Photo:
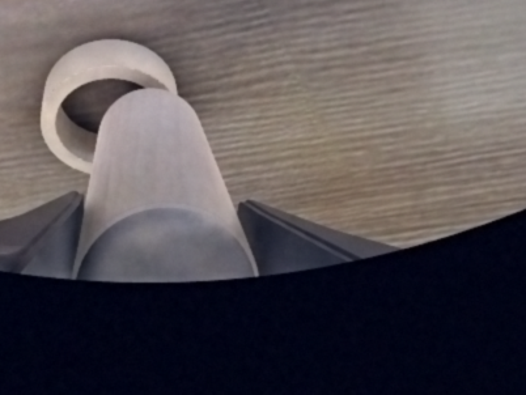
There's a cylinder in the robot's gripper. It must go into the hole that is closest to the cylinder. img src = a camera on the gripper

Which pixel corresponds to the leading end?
(150, 139)
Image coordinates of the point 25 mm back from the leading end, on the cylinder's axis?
(152, 166)
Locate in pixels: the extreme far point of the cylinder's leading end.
(151, 190)
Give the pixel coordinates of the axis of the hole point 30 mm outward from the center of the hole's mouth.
(110, 195)
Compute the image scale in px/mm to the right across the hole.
3.4
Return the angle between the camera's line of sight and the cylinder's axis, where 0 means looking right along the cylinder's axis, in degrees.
16
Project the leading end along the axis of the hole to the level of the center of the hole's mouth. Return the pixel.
(149, 121)
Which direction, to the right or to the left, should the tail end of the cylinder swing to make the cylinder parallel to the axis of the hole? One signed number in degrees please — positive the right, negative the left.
1
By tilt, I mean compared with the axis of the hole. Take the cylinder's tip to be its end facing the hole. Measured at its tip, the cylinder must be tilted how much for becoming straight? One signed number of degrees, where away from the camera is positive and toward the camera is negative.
-24°
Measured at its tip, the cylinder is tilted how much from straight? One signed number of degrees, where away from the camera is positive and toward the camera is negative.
+24°
